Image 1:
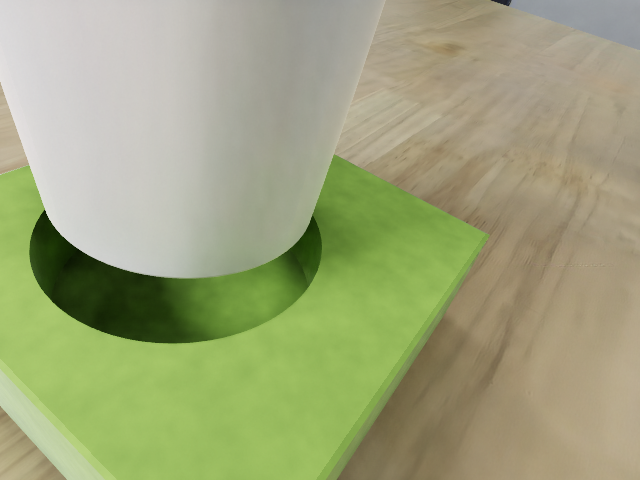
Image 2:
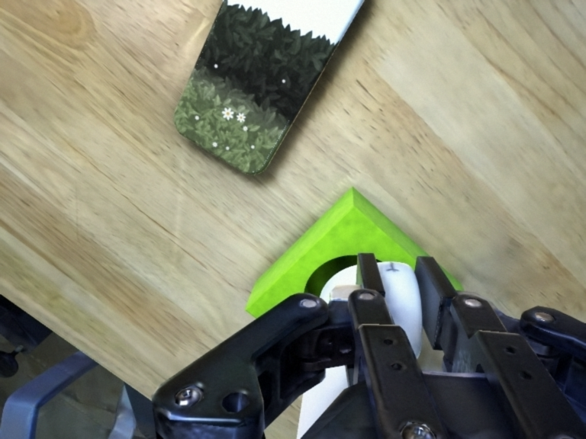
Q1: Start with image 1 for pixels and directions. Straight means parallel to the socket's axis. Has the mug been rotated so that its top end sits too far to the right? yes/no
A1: yes
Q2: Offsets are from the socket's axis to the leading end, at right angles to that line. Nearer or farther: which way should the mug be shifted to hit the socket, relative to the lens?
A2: Nearer
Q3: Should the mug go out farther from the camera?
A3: No
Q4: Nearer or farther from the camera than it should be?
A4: farther
